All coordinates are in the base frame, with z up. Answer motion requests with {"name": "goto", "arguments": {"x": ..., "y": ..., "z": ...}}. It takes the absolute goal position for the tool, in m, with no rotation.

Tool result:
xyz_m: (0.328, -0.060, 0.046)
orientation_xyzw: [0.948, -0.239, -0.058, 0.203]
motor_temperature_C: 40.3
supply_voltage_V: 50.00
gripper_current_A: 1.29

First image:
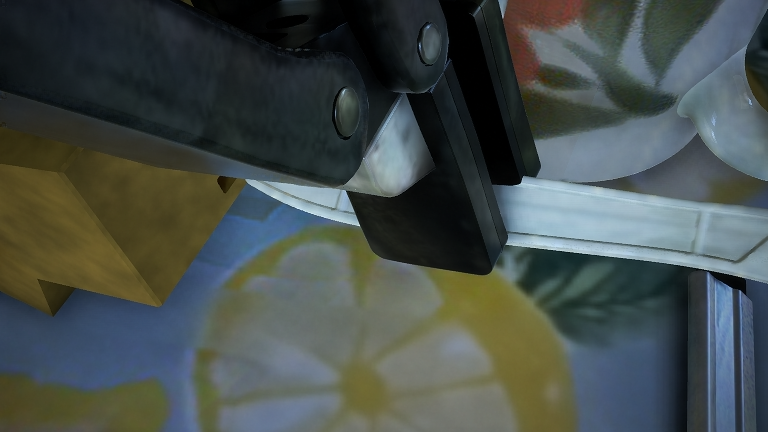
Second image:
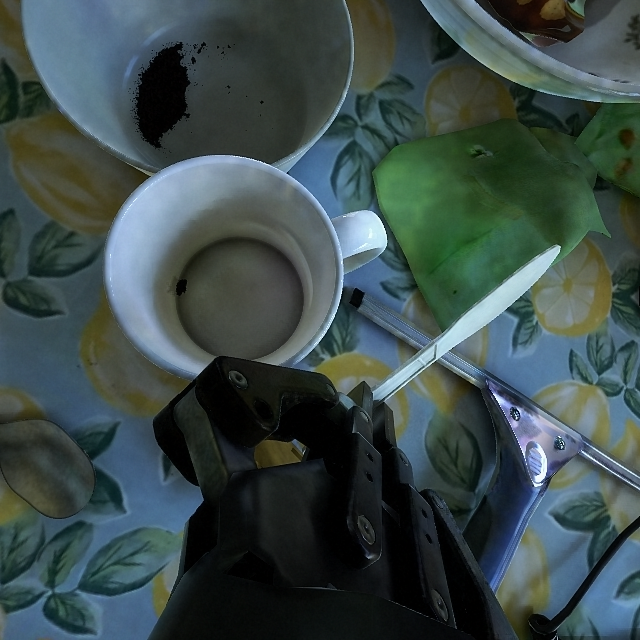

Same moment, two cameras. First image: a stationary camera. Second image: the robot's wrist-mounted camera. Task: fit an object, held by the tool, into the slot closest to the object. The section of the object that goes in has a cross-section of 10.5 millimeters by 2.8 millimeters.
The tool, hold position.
{"name": "goto", "arguments": {"x": 0.328, "y": -0.060, "z": 0.046}}
